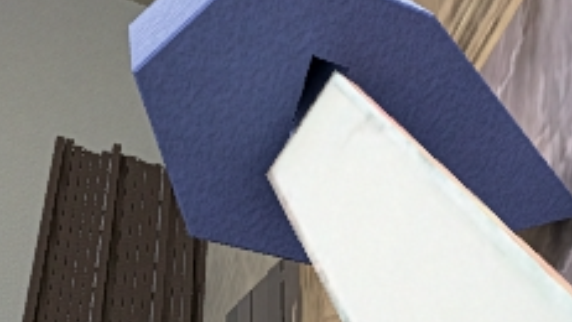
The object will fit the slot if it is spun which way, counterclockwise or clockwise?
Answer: counterclockwise

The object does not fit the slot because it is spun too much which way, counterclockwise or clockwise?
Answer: clockwise

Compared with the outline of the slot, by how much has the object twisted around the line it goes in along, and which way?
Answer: Clockwise, 17°.
